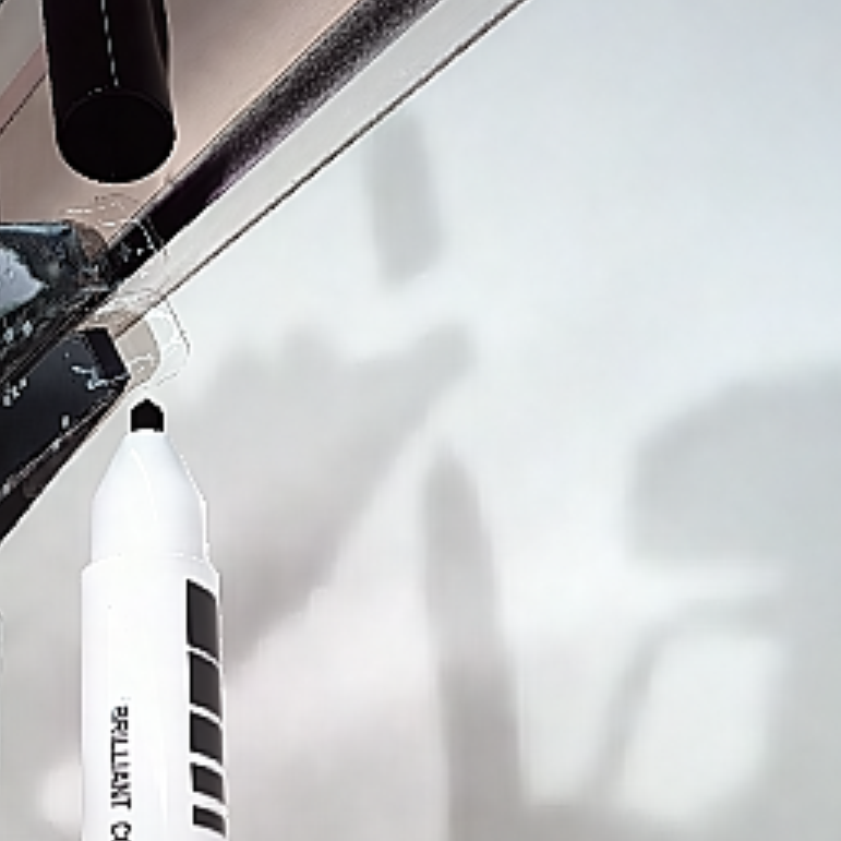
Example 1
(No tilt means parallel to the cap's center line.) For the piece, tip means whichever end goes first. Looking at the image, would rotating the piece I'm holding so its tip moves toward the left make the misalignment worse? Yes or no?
No
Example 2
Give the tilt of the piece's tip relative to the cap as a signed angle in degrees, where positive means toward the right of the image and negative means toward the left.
+5°
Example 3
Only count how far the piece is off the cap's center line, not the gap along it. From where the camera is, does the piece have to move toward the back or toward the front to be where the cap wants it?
front
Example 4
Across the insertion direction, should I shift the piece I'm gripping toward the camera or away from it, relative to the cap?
I should shift it toward the camera.
